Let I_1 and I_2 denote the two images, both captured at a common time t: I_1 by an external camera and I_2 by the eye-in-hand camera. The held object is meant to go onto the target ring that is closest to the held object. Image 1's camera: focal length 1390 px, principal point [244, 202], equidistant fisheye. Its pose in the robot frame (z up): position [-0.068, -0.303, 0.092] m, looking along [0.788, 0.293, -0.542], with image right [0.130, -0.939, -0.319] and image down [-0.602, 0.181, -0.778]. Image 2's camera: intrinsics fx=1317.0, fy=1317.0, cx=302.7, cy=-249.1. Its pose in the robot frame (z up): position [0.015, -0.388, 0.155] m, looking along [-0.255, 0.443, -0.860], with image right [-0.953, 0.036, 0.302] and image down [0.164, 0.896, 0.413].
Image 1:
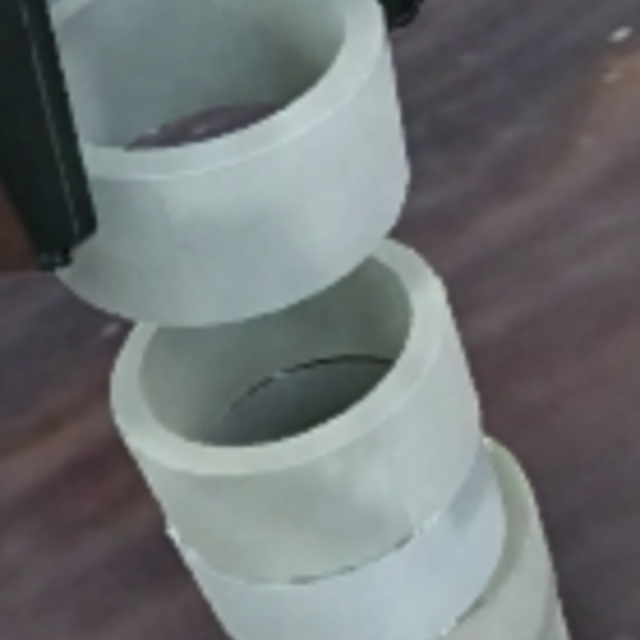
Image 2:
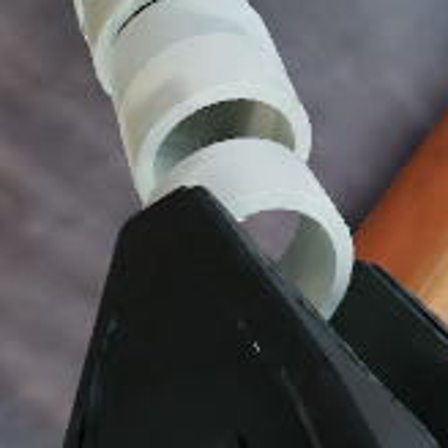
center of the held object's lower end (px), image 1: [223, 195]
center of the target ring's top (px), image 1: [273, 339]
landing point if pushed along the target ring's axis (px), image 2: [207, 164]
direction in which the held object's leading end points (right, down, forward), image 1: [0.19, 0.75, 0.63]
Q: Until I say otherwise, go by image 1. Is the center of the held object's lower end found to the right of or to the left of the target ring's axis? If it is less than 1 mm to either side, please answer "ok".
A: ok
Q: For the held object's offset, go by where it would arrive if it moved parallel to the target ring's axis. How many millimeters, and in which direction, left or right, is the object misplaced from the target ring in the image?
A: 0.6 mm, right
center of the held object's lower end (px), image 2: [227, 223]
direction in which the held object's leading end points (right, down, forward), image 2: [-0.36, -0.27, 0.89]
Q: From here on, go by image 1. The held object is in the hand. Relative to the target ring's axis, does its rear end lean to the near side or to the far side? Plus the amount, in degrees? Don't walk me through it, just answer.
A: near side, 7°
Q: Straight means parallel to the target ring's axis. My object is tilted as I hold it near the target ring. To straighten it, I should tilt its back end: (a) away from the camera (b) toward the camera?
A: a
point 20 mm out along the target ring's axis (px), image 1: [154, 60]
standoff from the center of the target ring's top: 9.4 mm
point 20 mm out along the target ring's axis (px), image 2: [273, 291]
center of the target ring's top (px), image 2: [225, 159]
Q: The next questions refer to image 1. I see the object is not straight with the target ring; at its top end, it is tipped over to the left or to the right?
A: It is tipped to the right.
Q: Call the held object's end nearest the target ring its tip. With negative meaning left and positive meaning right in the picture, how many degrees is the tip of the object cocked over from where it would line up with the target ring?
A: -6°
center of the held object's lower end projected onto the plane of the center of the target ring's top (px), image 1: [274, 316]
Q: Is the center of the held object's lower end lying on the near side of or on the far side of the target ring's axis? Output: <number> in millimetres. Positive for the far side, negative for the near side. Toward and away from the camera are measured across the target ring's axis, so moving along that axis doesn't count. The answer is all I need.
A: 2.1
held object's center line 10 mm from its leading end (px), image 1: [186, 52]
